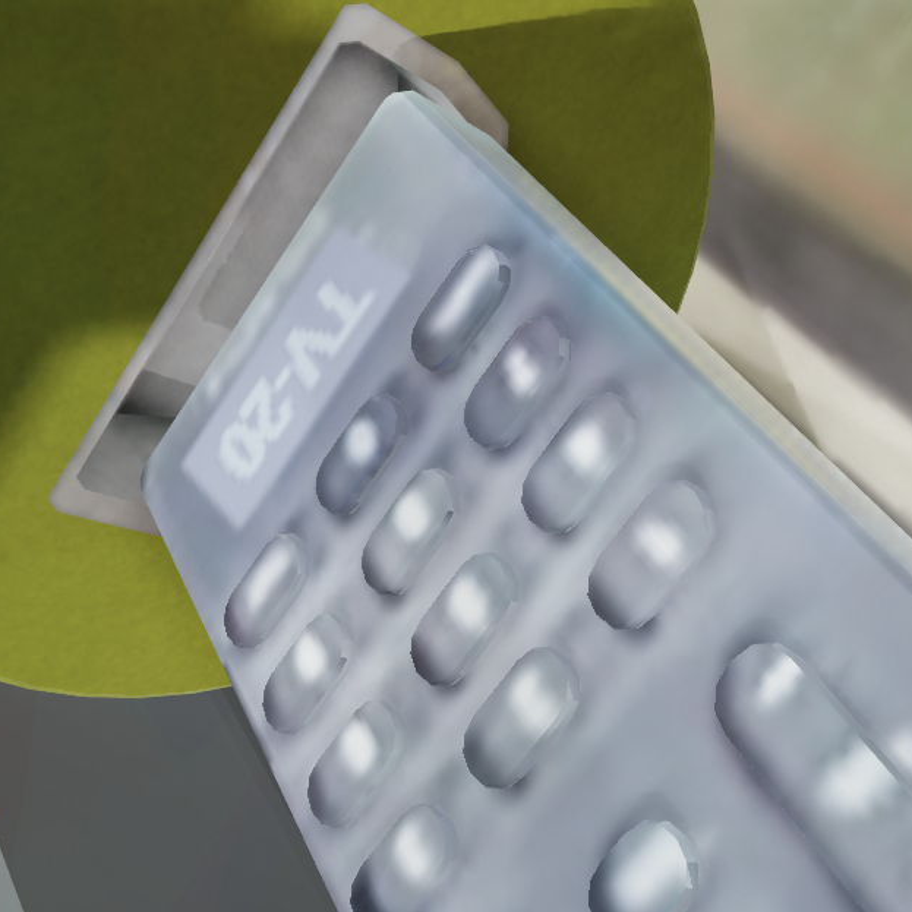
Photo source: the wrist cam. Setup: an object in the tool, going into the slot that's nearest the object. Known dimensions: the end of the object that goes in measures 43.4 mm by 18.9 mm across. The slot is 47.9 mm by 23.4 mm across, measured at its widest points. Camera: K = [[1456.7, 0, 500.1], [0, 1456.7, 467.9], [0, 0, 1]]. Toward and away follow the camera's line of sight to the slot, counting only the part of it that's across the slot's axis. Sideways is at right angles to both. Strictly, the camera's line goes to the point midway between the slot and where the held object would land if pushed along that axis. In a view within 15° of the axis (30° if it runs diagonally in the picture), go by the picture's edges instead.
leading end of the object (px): (341, 325)
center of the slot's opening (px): (302, 311)
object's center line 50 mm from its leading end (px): (622, 720)
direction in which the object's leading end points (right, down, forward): [-0.44, -0.59, 0.67]
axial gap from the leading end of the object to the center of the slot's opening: 7.1 mm
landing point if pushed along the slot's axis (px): (308, 287)
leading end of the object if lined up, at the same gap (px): (335, 350)
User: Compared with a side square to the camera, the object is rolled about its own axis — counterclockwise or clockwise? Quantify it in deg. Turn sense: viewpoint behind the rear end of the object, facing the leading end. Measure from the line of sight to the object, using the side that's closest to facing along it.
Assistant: counterclockwise, 26 degrees
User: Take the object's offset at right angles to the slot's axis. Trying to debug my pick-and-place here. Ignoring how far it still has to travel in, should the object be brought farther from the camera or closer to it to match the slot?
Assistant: Farther
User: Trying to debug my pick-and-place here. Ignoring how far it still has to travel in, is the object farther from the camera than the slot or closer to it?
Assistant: Closer
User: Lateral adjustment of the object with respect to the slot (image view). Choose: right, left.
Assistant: Left
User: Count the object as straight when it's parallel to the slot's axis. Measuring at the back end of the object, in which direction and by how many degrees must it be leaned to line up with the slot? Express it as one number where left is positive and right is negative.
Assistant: -4°
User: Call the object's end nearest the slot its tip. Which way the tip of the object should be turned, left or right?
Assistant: It should be turned to the left.
